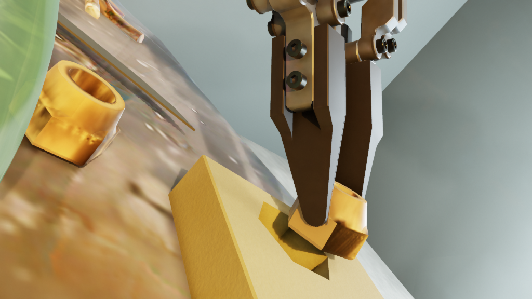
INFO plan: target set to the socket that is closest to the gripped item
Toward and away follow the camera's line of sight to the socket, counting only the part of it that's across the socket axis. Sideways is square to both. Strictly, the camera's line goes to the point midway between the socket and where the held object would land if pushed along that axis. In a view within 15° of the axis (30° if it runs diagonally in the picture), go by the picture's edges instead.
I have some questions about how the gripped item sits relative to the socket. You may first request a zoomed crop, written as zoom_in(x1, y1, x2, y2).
zoom_in(220, 99, 420, 299)
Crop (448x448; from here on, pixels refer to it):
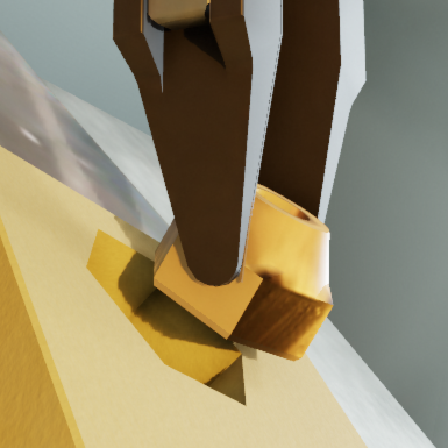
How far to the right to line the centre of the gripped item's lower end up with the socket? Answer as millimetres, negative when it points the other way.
-5
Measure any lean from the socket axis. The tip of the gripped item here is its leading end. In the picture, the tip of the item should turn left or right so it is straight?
left
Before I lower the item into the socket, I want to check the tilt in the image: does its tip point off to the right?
Yes
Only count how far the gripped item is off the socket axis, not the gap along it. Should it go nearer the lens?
Yes
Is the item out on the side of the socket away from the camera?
Yes
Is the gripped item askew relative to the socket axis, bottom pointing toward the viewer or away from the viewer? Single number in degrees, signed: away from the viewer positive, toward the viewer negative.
-1
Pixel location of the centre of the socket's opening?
(168, 313)
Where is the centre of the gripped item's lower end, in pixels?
(221, 308)
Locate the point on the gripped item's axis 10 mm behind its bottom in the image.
(254, 252)
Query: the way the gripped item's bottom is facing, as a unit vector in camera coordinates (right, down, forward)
[-0.47, 0.87, 0.15]
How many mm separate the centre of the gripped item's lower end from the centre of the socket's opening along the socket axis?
3 mm
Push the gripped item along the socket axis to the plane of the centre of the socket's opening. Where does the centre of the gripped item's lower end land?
(206, 324)
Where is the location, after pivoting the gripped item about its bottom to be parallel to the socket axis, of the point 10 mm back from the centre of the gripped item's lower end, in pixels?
(267, 262)
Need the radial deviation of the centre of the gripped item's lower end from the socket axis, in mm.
11 mm
